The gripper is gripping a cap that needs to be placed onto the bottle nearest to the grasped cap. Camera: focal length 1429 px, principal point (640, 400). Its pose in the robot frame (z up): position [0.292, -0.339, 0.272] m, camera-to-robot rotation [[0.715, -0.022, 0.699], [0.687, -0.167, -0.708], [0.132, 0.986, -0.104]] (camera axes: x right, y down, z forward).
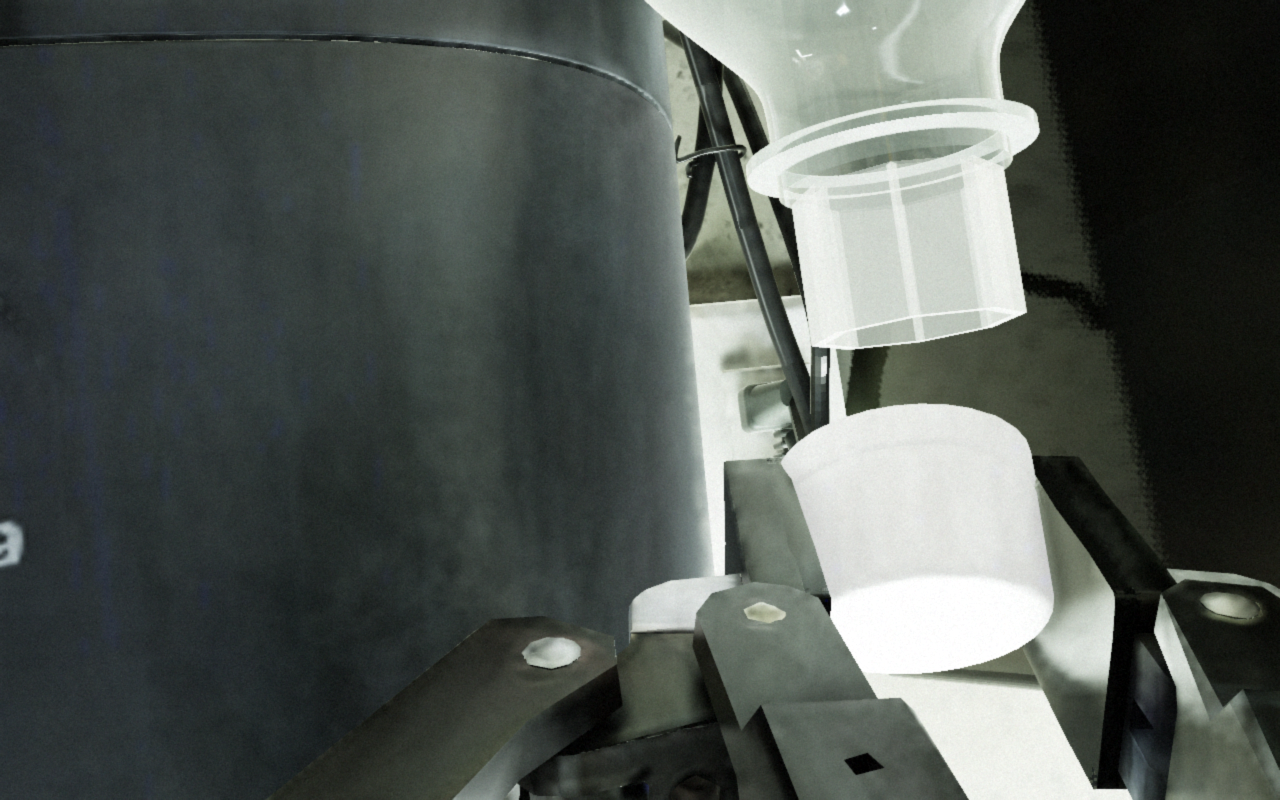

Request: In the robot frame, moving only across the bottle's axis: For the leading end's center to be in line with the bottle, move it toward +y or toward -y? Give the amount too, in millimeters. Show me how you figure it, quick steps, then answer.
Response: Move to the right ≈ 4.1 mm, along [0.57, 0.82, 0.00]
Move further from the camera ≈ -5.8 mm, along [0.82, -0.57, 0.00]
y: 4.1 × 0.82 + -5.8 × -0.57 = 6.7 mm
=> 6.7 mm +y
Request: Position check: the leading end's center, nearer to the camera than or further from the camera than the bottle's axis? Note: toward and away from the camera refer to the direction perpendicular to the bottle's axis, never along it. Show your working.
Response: Leading end at (902, 470), bottle at (917, 330)
Gap along the axis ≈ 15.2 mm
Pushed straight on, it lands at (882, 341)
Its miss has a component of 6.2 px further from the camera
Scale that way ≈ 1.06 px/mm
Offset = 6.2 / 1.06 = 5.8 mm
=> further
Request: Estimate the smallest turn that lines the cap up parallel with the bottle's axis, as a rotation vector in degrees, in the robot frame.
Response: [15, 23, 0]
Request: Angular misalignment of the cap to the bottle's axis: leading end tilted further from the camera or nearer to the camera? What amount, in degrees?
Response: 28° further
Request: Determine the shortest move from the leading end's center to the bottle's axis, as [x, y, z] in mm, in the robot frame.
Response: [-2.4, 6.7, 0.0]
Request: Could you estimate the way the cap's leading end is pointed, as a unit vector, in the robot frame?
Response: [0.39, -0.25, -0.89]
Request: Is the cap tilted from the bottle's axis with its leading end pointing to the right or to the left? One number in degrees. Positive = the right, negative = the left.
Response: 1
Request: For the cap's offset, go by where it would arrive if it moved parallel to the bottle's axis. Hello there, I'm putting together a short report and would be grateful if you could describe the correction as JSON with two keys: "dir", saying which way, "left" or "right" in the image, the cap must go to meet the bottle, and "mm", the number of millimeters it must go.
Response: {"dir": "right", "mm": 4.1}
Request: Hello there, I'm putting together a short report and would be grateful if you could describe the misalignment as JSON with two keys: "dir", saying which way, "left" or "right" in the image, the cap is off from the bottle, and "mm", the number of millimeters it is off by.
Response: {"dir": "left", "mm": 4.1}
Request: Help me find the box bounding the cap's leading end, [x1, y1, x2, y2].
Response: [776, 403, 1029, 528]
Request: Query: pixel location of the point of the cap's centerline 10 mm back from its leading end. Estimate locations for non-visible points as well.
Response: (912, 547)
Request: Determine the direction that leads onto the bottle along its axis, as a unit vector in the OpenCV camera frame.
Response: [-0.13, -0.99, 0.10]
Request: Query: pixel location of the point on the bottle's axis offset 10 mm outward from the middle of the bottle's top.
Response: (931, 417)
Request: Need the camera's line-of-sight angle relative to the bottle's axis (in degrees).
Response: 83
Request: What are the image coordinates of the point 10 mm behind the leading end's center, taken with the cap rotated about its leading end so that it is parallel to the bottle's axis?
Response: (915, 556)
